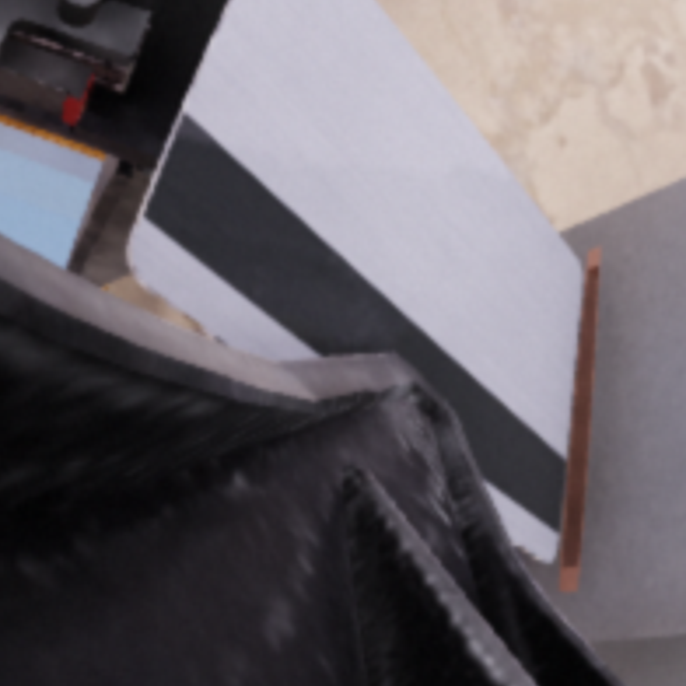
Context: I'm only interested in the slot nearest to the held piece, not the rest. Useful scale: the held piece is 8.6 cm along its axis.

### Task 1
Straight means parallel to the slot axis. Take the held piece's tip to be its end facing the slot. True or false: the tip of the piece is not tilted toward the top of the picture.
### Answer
True

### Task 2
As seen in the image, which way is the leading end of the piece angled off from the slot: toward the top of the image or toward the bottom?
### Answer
bottom

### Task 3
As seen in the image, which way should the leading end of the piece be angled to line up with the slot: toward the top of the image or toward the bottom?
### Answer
top

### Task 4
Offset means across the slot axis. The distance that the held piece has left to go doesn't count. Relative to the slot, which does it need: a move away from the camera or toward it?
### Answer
away

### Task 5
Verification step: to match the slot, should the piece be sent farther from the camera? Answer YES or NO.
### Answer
YES

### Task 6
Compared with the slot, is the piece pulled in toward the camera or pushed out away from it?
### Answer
Pulled in

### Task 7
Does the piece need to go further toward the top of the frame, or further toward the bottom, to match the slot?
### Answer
Further toward the top

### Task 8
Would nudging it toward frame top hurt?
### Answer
No

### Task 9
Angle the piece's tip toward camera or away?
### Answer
toward
